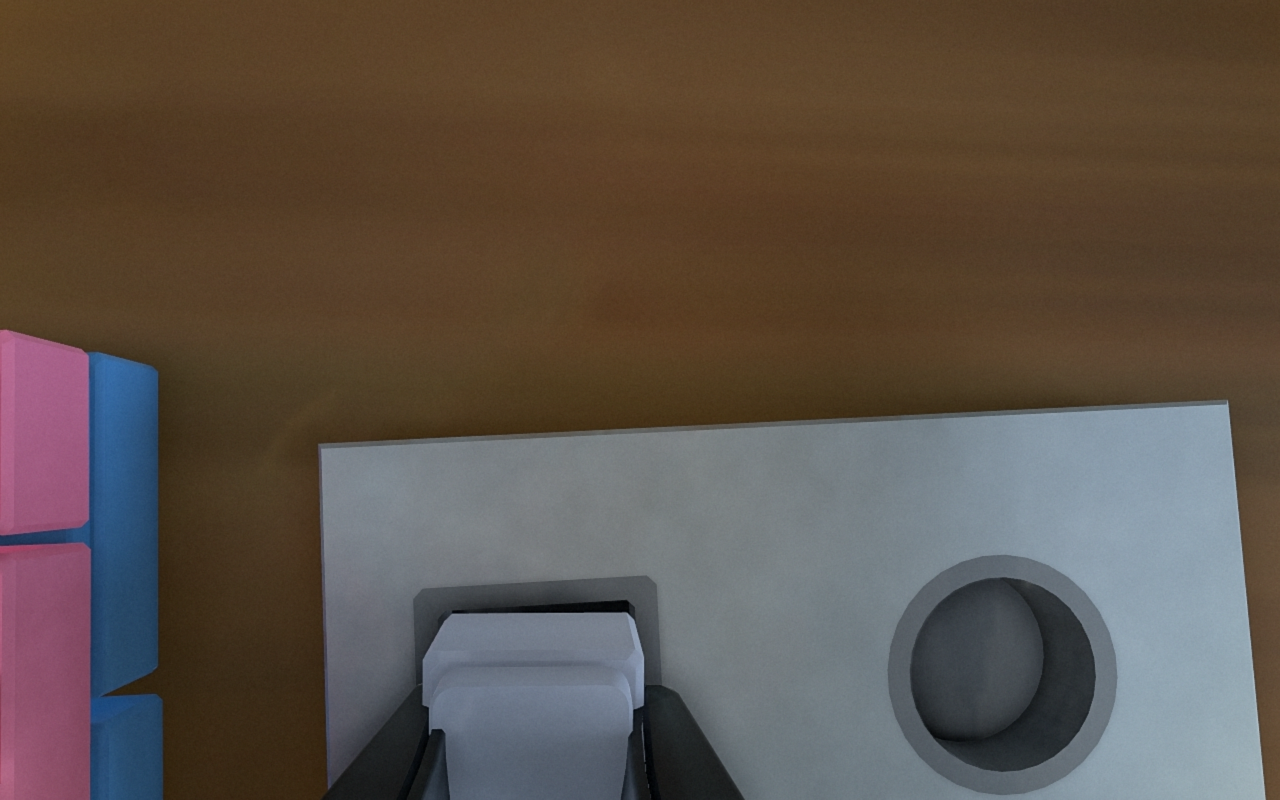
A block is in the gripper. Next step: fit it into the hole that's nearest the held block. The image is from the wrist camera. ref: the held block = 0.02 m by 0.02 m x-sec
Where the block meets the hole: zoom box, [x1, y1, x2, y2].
[420, 420, 800, 800]
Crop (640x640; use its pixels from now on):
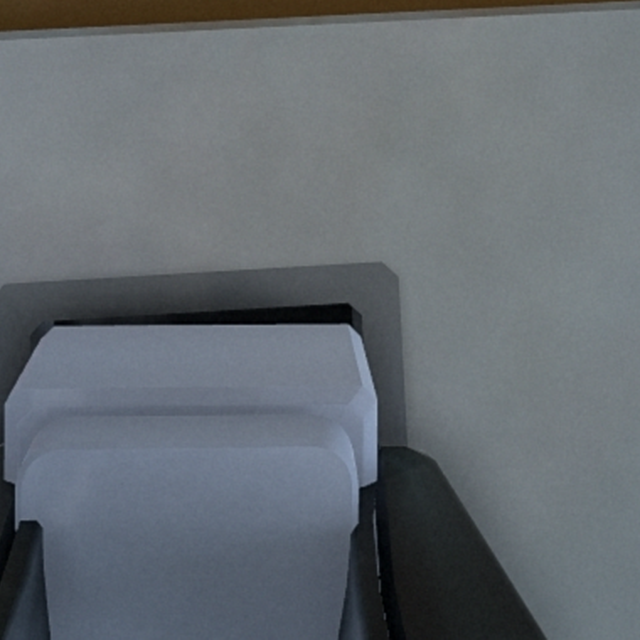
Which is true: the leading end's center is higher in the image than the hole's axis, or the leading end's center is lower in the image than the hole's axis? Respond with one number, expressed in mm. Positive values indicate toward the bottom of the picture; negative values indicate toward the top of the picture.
-0.3
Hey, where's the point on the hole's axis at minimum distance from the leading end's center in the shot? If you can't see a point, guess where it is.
[202, 487]
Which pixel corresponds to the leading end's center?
[200, 482]
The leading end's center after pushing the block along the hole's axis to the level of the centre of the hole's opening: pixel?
[201, 475]
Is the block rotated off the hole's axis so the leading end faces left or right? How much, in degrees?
0°
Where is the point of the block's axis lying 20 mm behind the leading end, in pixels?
[187, 606]
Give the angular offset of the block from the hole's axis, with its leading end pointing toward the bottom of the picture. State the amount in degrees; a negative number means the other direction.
-5
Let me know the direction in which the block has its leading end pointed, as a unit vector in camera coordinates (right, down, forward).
[-0.07, -0.01, 1.00]
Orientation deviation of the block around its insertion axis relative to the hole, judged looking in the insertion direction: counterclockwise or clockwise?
clockwise
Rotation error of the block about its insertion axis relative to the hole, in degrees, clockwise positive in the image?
+3
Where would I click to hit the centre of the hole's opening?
[203, 480]
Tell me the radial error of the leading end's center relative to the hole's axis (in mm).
0.3 mm
